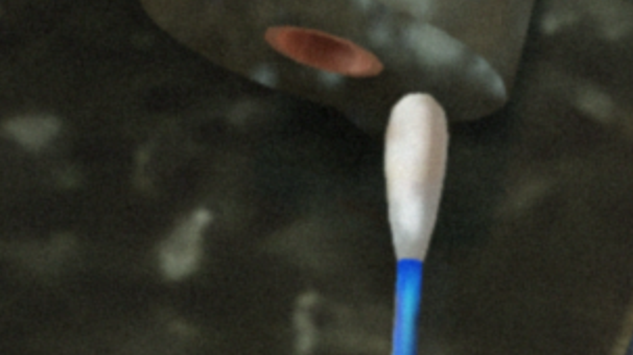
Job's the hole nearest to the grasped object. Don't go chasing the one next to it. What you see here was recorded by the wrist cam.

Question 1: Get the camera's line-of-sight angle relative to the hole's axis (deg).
72.4 deg
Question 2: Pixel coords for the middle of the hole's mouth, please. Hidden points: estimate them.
(323, 52)
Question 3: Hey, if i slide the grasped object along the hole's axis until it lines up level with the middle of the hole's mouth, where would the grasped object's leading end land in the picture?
(427, 67)
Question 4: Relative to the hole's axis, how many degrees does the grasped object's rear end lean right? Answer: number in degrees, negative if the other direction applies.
11.3
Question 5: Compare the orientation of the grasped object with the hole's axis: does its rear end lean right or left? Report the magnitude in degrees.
Right, 11.3 deg
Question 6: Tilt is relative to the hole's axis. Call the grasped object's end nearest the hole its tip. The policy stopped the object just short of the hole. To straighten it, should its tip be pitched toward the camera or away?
Its tip should be pitched toward the camera.
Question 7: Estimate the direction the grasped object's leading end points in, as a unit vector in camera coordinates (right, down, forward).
[0.02, -0.92, 0.40]
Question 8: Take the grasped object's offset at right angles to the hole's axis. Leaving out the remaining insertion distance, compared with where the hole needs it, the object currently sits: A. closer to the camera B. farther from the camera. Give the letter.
A
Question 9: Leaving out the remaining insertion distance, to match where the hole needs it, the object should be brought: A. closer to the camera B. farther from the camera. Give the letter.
B
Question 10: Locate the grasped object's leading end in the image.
(419, 95)
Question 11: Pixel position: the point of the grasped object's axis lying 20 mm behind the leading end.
(408, 299)
